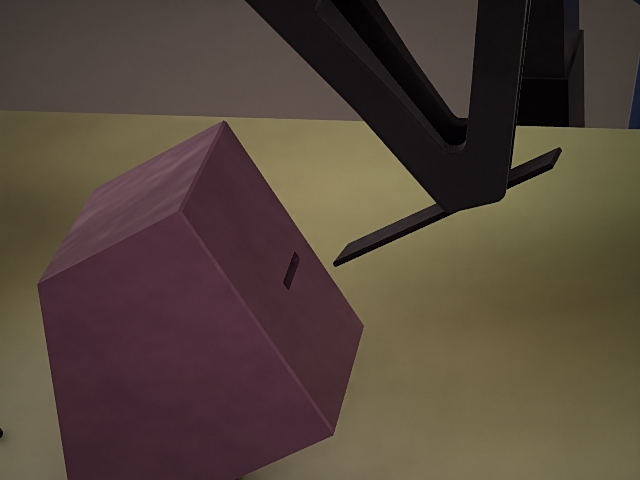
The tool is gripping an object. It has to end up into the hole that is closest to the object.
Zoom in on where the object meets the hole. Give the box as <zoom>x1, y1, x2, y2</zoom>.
<zoom>250, 140, 500, 390</zoom>
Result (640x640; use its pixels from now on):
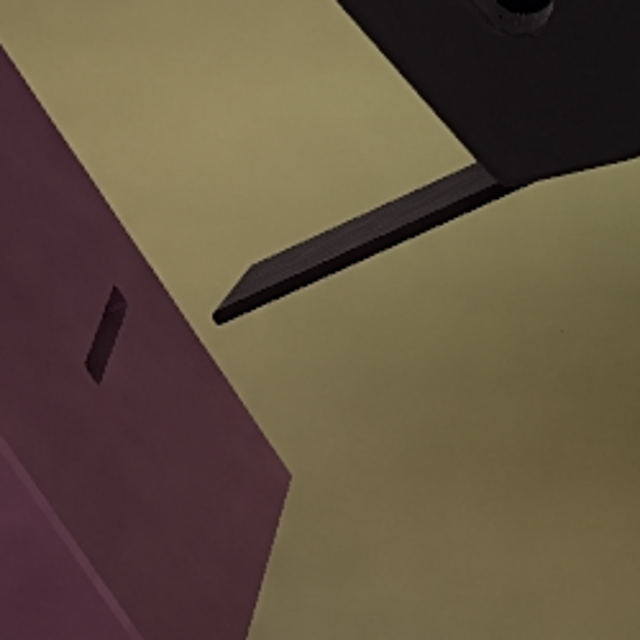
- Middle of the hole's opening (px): (106, 334)
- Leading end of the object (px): (232, 296)
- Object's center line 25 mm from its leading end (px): (464, 190)
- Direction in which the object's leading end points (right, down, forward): [-0.85, 0.39, 0.36]
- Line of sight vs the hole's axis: 67 degrees
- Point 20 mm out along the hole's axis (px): (289, 244)
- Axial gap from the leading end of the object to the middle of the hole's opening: 0.9 cm
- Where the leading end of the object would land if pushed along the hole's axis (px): (156, 333)
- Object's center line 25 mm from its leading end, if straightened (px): (461, 184)
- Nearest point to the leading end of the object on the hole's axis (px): (184, 296)
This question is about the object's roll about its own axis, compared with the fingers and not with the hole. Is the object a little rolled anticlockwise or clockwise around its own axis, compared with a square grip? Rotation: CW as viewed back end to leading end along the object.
Clockwise
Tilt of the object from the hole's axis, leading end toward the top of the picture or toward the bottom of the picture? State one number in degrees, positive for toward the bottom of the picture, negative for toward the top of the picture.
-1
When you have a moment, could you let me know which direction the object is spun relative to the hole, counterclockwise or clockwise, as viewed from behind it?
Clockwise
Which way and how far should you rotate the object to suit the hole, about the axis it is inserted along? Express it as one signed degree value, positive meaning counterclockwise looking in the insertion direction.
+11°
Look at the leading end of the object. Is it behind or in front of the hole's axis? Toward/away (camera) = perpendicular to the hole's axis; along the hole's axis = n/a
Behind
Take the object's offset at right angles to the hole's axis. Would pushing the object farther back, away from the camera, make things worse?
Yes
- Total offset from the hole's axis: 1.1 cm
